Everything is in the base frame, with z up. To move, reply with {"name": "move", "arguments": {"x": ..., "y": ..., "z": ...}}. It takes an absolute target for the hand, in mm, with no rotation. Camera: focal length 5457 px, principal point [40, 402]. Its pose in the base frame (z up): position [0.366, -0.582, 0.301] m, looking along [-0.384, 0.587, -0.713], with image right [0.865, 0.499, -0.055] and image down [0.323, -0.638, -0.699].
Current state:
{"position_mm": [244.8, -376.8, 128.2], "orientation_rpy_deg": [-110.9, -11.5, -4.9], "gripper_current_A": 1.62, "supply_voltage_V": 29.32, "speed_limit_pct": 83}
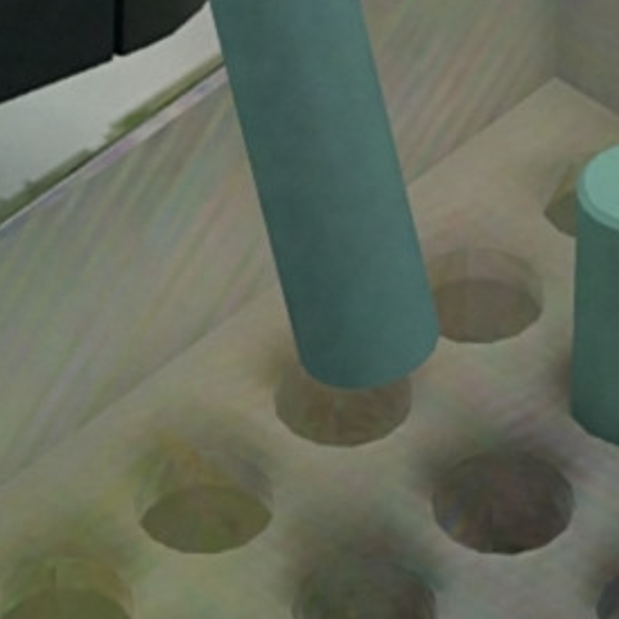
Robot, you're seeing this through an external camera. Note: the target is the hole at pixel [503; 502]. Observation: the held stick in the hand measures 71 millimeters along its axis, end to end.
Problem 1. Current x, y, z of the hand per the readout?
[244.8, -376.8, 128.2]
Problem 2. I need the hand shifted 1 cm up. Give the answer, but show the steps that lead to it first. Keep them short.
Now at [244.8, -376.8, 128.2]
Move by [0.0, 0.0, 10.0]
x: 244.8 + 0.0 = 244.8
y: -376.8 + 0.0 = -376.8
z: 128.2 + 10.0 = 138.2
Answer: {"name": "move", "arguments": {"x": 244.8, "y": -376.8, "z": 138.2}}
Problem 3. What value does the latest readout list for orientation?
[-110.9, -11.5, -4.9]
